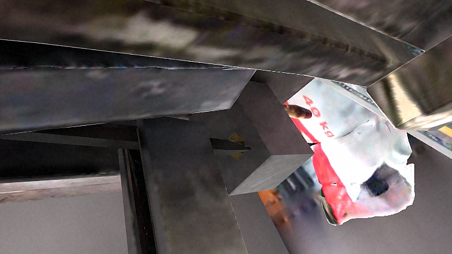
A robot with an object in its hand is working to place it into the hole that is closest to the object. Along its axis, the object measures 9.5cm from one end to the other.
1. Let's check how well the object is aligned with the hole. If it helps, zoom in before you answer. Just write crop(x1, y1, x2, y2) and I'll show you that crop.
crop(200, 90, 310, 200)
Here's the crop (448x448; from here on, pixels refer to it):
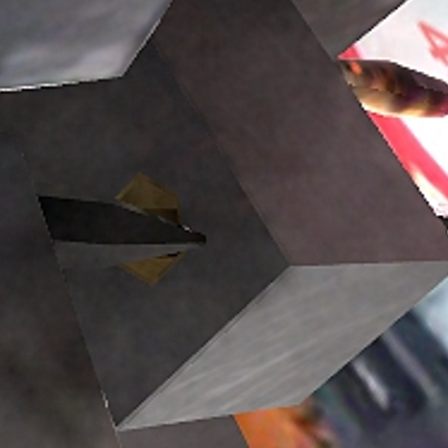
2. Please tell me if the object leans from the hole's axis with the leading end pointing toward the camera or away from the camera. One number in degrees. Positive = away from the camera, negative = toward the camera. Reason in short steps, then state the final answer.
Leading end at (204, 240)
10 mm back along its center line: (123, 232)
If it were straight, that would be at (136, 241)
The difference has a component of 14.5 px away from the camera
At about 7.9 px/mm, that's 14.5 / 7.9 = 1.8 mm
Its back end leans asin(1.8 / 10) = 10° that way, so its leading end points toward the camera
So: -10
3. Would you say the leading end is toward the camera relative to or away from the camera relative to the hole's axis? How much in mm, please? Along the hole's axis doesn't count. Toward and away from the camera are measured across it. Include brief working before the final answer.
Leading end at (204, 240), hole at (145, 229)
Gap along the axis ≈ 1.5 mm
Pushed straight in, it lands at (214, 240)
Its miss has a component of 68.8 px toward the camera
Scale that way ≈ 7.57 px/mm
Offset = 68.8 / 7.57 = 9.1 mm
So: toward, 9.1 mm
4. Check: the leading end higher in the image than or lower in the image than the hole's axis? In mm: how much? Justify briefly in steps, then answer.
Leading end at (204, 240), hole at (145, 229)
Gap along the axis ≈ 1.5 mm
Pushed straight in, it lands at (214, 240)
Its miss has a component of 12.1 px down in the image
Scale that way ≈ 9.93 px/mm
Offset = 12.1 / 9.93 = 1.2 mm
So: lower, 1.2 mm
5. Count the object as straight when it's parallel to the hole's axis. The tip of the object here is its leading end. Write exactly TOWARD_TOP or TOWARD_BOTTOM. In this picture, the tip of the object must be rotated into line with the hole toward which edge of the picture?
TOWARD_TOP
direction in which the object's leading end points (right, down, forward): [0.80, 0.11, 0.59]
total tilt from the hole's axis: 12°
